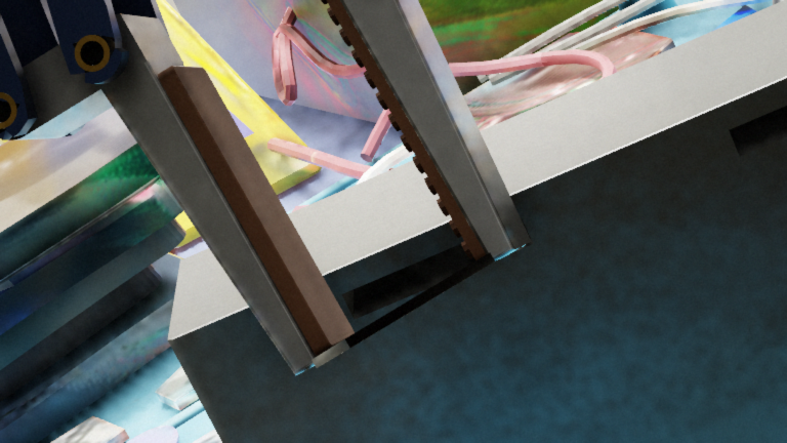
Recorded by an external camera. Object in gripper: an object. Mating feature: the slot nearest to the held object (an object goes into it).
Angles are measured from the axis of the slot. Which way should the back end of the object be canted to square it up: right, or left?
It should be canted right.

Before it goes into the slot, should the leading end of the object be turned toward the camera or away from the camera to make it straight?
toward

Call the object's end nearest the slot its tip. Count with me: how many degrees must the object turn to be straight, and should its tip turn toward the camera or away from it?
19 degrees, toward the camera.

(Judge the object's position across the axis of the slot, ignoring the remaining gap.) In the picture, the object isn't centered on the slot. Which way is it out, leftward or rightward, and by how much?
Rightward, 1 mm

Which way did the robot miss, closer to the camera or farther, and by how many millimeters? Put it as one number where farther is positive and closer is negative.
+2 mm

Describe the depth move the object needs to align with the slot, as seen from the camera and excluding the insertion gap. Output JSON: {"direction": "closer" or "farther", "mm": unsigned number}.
{"direction": "closer", "mm": 2}

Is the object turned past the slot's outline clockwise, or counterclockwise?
counterclockwise
